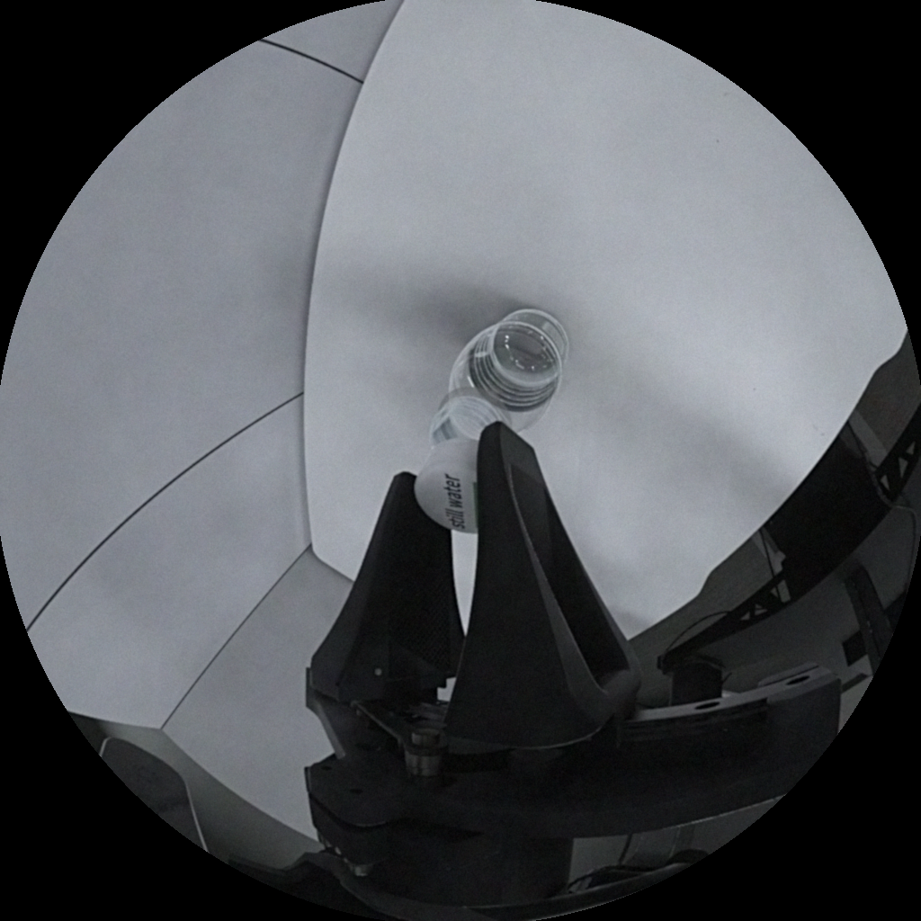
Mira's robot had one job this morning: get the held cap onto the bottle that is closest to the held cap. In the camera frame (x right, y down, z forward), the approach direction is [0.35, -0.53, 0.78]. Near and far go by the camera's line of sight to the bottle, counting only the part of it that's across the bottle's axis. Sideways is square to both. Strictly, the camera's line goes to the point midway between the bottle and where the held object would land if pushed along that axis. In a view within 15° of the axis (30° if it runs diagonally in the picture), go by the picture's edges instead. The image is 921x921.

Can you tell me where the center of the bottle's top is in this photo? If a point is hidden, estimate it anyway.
(458,444)
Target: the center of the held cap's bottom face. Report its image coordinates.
(471,476)
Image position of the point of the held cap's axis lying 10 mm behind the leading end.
(462,498)
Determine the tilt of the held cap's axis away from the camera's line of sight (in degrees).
45
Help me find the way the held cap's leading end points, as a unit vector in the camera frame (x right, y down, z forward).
[0.27, -0.63, 0.73]
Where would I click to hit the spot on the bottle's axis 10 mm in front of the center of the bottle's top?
(448,459)
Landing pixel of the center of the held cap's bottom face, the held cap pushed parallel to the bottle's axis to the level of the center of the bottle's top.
(483,454)
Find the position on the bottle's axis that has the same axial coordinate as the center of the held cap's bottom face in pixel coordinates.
(443,465)
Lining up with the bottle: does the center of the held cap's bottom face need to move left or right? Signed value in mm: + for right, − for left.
-9.7
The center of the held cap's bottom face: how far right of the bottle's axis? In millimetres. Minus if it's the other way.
9.7
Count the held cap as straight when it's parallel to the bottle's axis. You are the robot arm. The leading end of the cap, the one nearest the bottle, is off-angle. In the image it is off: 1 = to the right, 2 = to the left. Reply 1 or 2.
2
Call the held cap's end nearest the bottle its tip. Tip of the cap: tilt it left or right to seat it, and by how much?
Right by 7°
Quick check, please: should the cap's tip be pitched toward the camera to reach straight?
No
